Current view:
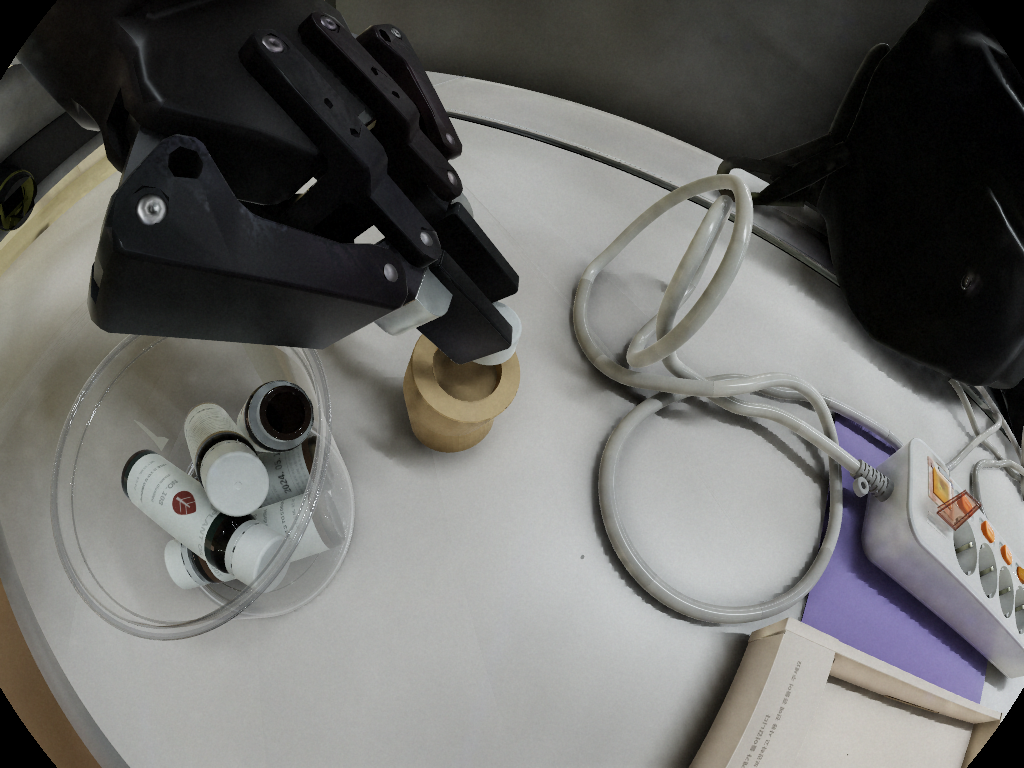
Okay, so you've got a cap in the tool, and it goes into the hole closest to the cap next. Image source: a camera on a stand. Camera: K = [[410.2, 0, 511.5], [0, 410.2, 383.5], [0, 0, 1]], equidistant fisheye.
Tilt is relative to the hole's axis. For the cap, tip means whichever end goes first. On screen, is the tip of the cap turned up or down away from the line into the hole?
down
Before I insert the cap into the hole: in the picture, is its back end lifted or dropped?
Lifted
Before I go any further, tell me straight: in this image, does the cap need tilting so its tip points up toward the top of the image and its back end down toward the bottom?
Yes
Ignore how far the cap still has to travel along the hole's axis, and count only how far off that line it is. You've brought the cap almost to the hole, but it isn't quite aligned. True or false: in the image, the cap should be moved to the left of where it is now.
True
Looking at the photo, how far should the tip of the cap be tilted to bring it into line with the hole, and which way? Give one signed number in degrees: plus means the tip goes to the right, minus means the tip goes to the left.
-7°
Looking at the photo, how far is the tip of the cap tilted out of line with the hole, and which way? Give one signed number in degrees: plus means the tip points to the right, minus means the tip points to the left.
7°
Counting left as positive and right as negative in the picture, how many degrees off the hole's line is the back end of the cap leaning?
7°
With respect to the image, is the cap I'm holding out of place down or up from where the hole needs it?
up
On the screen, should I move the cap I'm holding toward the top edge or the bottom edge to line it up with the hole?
bottom
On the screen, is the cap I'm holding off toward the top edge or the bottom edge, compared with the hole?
top
